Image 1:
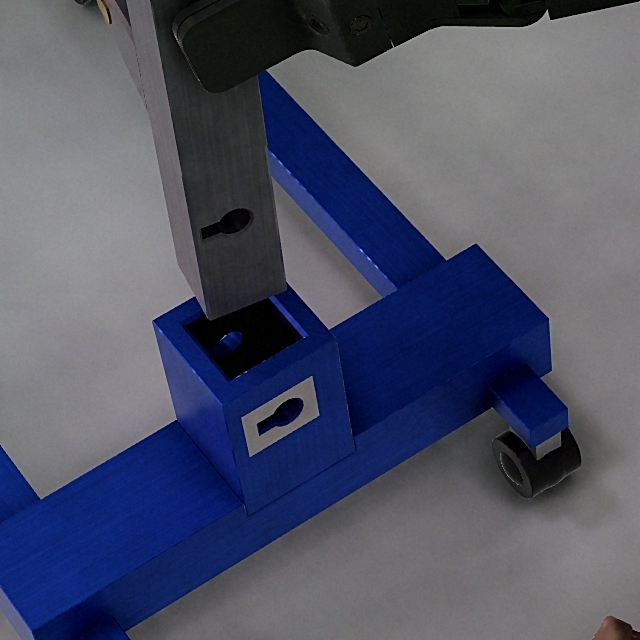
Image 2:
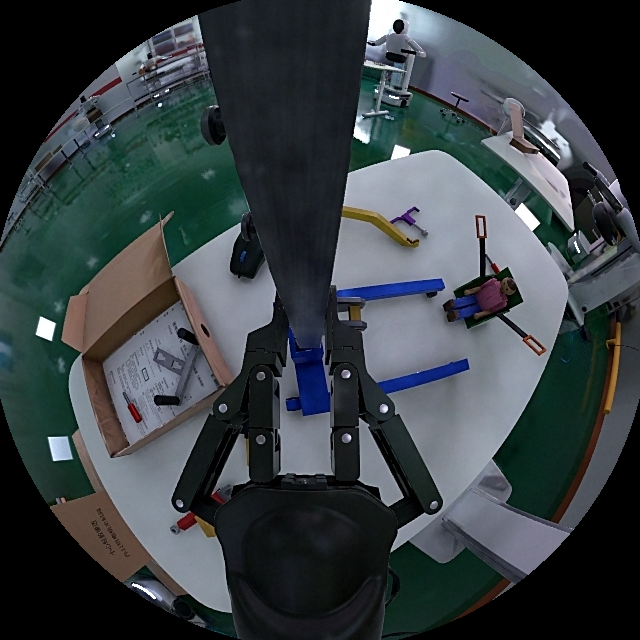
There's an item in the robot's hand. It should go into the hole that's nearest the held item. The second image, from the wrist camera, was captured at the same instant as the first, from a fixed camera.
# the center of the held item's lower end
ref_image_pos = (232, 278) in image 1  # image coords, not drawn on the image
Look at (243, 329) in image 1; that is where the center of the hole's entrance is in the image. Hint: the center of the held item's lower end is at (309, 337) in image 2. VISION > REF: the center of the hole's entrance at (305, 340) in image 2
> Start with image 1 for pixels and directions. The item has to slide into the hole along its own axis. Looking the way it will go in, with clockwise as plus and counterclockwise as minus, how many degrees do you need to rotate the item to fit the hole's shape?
-9°
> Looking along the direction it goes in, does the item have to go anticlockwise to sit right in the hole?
Yes
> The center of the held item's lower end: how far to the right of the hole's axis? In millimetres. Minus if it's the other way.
0
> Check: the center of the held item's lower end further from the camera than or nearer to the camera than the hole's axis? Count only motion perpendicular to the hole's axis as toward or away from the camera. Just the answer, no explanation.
further
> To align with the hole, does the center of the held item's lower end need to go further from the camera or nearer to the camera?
nearer
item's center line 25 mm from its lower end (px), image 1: (220, 207)
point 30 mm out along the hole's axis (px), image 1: (226, 248)
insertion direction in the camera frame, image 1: [0.11, 0.62, 0.78]
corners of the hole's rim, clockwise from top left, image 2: (292, 331), (314, 328), (317, 348), (295, 352)
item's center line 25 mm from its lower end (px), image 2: (309, 331)
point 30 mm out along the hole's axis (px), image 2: (303, 331)
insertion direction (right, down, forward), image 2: [-0.03, 0.32, 0.95]
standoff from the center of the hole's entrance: 13 mm
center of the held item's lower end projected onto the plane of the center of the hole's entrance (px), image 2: (309, 341)
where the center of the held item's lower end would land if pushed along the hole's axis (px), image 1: (240, 313)
